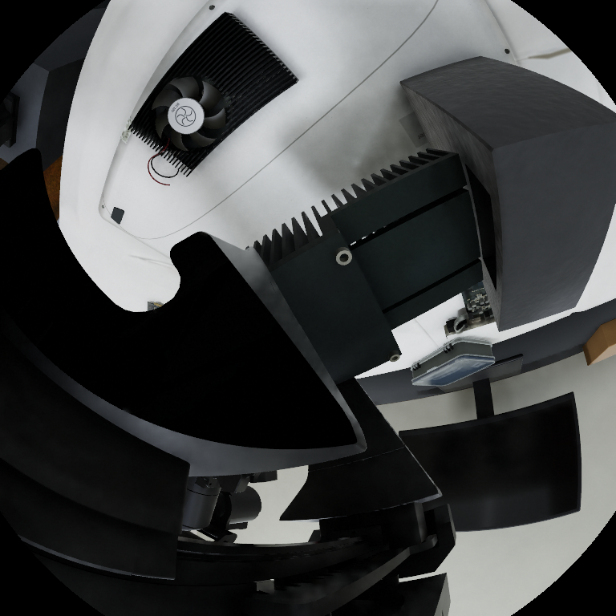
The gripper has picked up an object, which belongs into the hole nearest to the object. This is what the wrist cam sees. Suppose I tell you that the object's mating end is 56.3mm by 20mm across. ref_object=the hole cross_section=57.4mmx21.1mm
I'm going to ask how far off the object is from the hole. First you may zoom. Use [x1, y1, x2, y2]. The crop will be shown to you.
[280, 70, 550, 340]
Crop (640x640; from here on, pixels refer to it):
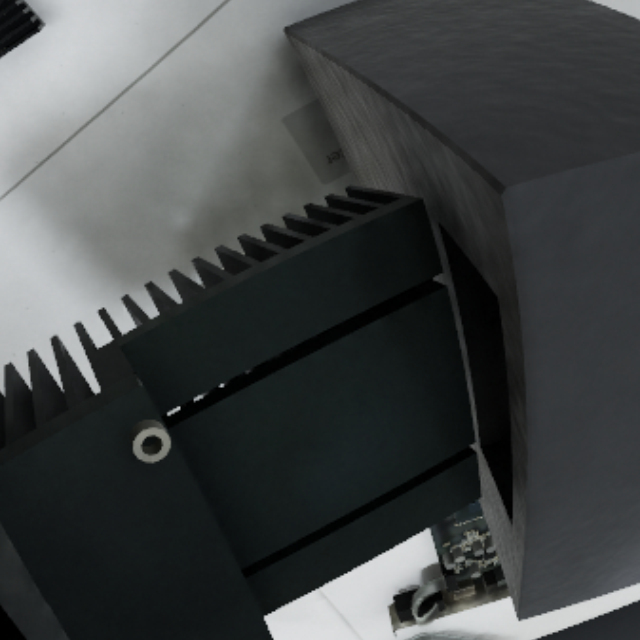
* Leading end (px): (429, 346)
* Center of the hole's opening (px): (488, 391)
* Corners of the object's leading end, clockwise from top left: (350, 185), (422, 198), (481, 497), (425, 446)
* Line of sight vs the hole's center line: 78.2°
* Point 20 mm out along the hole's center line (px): (385, 424)
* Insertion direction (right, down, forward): [0.81, -0.26, -0.52]
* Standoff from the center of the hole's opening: 7.7 mm
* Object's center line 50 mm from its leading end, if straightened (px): (176, 437)
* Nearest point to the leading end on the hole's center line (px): (449, 403)
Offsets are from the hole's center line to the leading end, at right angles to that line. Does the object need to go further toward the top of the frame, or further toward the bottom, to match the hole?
Further toward the bottom
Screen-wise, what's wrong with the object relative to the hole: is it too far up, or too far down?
It's too far up on the screen.
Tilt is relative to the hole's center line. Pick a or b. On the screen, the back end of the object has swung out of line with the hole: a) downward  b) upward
a
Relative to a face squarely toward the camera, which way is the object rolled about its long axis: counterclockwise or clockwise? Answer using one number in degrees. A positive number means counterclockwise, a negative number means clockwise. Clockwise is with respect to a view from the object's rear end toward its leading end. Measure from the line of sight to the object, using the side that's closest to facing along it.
-33.0
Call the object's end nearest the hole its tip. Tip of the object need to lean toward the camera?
Yes
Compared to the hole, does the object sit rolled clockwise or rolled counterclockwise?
Counterclockwise
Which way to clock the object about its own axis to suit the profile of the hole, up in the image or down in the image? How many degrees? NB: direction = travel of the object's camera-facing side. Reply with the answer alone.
Down, 13.0°
